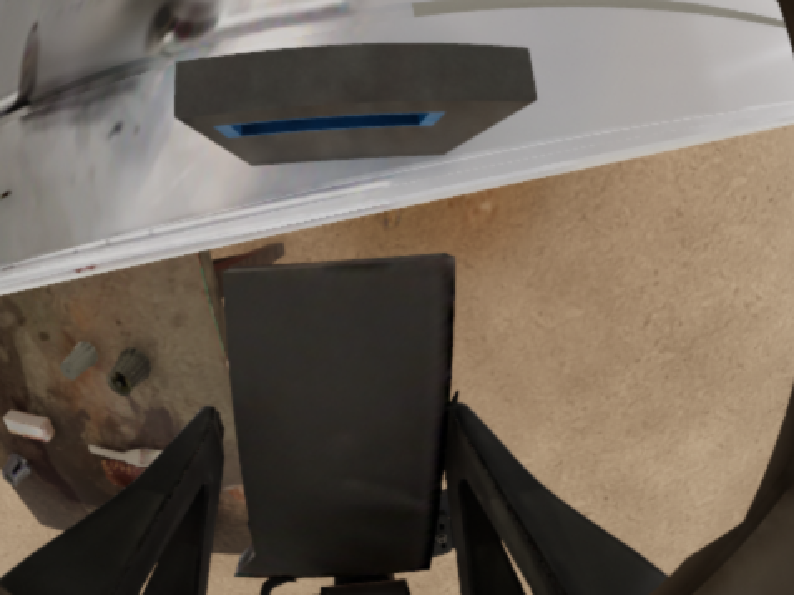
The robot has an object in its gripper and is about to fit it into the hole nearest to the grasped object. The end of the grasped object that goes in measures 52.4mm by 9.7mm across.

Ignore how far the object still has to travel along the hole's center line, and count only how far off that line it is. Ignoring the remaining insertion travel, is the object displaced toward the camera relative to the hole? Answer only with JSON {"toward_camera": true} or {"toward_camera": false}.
{"toward_camera": true}
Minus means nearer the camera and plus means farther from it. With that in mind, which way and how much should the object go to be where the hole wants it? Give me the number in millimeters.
+27.9 mm
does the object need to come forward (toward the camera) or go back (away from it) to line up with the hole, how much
back, 27.9 mm
